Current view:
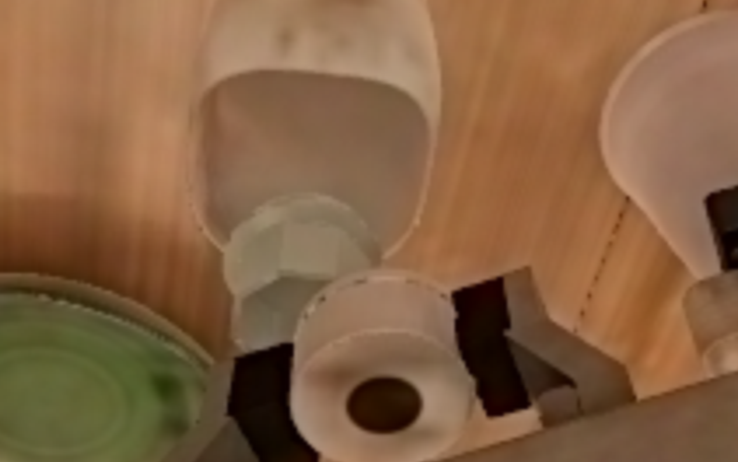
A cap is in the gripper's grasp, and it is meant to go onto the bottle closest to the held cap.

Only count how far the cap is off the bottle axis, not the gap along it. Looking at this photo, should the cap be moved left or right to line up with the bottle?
It should be moved left.
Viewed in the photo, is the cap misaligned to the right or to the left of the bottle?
Right
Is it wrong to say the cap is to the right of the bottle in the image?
No
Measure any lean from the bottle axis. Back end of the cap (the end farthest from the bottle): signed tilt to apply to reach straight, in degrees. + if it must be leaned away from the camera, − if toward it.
4°
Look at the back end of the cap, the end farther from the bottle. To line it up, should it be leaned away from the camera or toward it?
Away
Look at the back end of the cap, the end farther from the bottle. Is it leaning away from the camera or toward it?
Toward it
